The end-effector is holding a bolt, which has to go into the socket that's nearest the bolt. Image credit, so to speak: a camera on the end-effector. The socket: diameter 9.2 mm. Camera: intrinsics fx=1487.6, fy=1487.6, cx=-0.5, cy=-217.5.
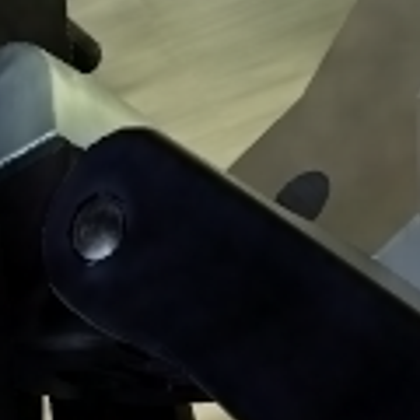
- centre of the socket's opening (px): (298, 203)
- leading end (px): (91, 62)
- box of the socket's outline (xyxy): [267, 170, 329, 237]
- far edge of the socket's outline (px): (281, 188)
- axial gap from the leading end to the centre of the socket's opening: 31.3 mm
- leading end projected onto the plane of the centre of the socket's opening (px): (275, 236)
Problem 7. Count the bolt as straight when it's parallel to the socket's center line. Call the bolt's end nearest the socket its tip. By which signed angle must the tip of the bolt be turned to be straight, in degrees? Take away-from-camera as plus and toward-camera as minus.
-9.4°
